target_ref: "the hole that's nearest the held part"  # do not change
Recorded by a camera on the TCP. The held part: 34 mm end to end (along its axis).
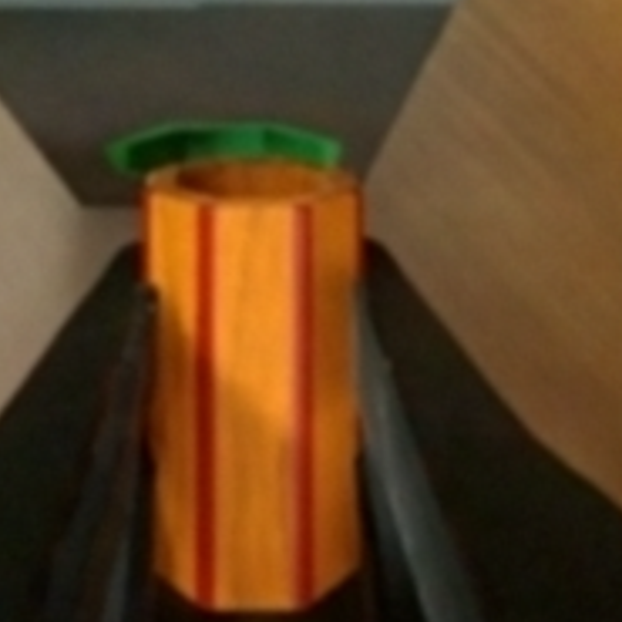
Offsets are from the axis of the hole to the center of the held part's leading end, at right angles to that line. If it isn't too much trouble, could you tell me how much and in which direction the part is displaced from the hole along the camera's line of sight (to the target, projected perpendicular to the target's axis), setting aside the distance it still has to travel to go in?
11 mm toward the camera

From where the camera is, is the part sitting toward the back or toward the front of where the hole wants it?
front

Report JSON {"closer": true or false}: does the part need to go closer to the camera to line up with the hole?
{"closer": false}

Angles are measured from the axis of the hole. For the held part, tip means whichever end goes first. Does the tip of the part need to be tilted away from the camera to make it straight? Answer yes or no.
yes

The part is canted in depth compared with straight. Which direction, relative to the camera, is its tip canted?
Toward the camera

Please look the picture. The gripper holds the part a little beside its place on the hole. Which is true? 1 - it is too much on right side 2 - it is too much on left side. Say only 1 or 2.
1
